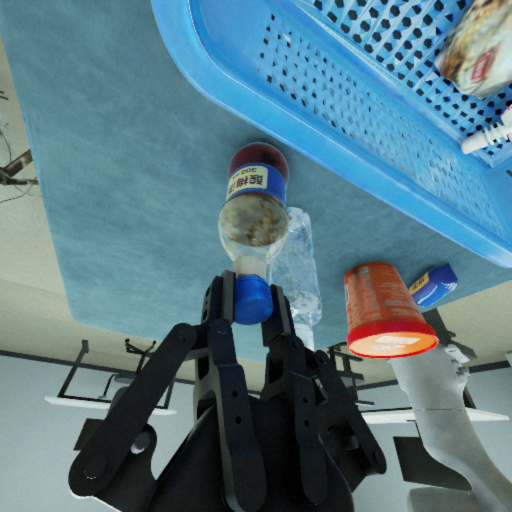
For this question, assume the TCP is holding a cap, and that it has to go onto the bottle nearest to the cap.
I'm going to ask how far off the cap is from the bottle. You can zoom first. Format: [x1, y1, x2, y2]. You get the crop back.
[210, 250, 310, 350]
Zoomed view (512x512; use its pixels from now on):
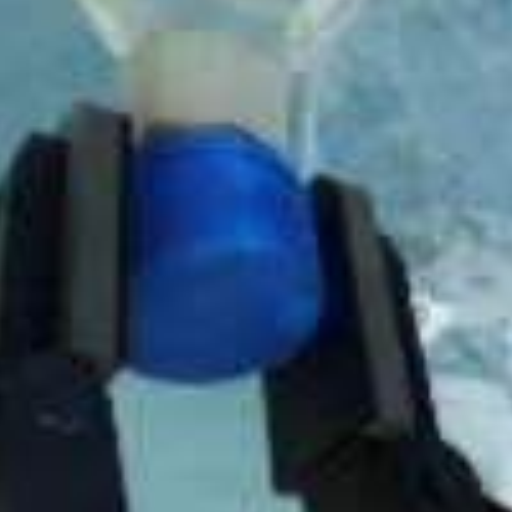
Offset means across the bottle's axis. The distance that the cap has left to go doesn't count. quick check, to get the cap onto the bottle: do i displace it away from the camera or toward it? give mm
toward the camera, 2.1 mm
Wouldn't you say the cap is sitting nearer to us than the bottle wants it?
No
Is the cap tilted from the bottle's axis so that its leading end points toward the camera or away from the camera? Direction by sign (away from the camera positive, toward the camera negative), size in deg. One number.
12
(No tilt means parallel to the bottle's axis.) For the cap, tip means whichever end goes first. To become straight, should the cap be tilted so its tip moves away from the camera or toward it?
It should be tilted so its tip moves toward the camera.
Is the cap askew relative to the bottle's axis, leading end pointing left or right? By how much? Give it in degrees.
Left, 9 degrees
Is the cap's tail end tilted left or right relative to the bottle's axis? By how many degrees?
Right, 9 degrees
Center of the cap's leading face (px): [195, 211]
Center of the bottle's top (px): [197, 170]
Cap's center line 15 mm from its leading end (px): [205, 302]
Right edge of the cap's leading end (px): [306, 208]
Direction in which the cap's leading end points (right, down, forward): [-0.11, -0.64, 0.76]
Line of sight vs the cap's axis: 49 degrees
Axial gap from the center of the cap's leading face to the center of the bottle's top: 5.3 mm
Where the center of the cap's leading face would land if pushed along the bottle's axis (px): [198, 178]
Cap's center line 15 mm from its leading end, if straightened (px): [186, 314]
